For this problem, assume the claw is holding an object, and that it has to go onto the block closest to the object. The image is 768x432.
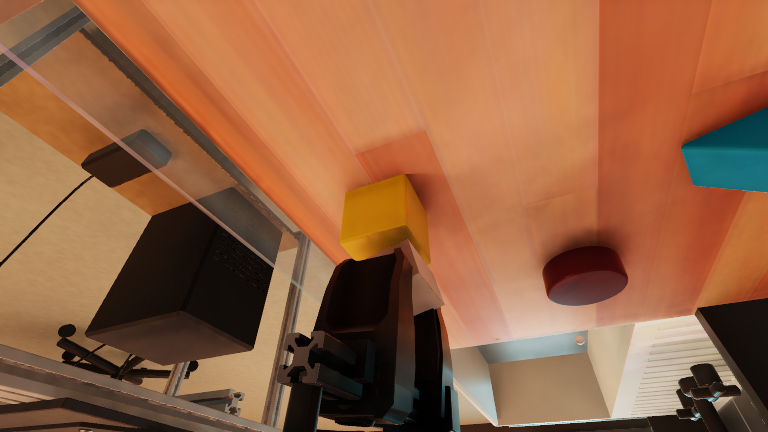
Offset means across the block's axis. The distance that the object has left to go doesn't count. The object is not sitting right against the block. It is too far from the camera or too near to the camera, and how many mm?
Too near to the camera, by 3.1 mm.
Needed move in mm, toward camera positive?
-3.1 mm
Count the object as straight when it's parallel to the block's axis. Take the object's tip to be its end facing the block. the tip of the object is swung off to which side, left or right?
left
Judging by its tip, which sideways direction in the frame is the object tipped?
Left
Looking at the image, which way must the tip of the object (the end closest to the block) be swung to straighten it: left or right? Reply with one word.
right
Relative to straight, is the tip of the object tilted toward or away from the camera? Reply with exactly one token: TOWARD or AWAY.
AWAY
